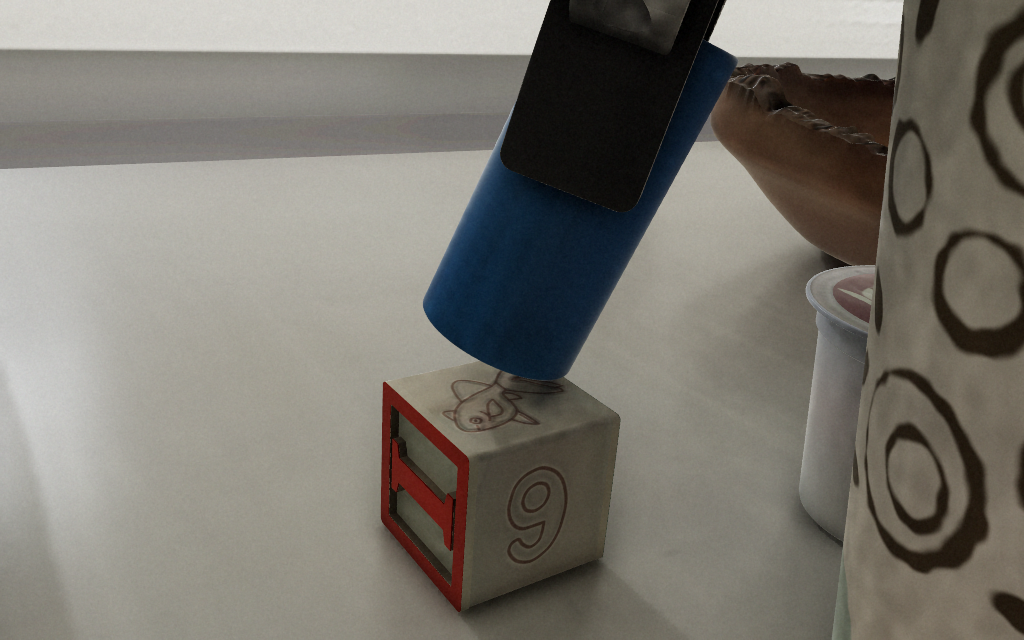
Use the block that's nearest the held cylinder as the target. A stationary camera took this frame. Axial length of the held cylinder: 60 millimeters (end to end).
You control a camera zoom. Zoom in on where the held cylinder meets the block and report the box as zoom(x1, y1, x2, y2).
zoom(330, 80, 780, 530)
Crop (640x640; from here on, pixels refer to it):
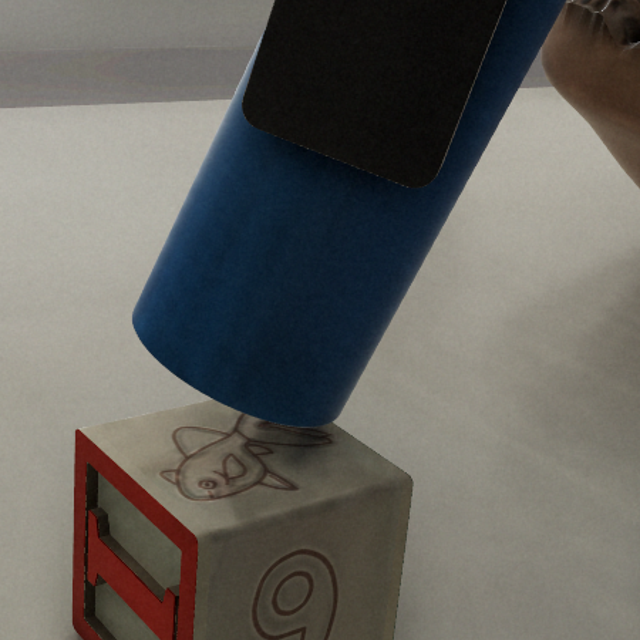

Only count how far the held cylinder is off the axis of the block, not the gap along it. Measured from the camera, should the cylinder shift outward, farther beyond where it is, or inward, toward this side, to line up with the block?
Inward

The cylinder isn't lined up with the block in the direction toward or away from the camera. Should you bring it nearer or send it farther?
Nearer

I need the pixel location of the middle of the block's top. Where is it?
(241, 450)

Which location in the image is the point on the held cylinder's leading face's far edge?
(239, 321)

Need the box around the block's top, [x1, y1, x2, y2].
[72, 382, 416, 537]

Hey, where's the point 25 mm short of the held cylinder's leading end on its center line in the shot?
(325, 188)

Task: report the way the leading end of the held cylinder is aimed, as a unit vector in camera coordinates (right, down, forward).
[-0.43, 0.84, 0.34]

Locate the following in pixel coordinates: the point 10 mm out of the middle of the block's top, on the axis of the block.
(246, 375)

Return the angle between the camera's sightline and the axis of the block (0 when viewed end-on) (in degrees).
63°

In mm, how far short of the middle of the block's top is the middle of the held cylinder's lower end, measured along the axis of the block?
7 mm

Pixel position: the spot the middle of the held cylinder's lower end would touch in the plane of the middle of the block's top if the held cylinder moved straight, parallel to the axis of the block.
(233, 415)
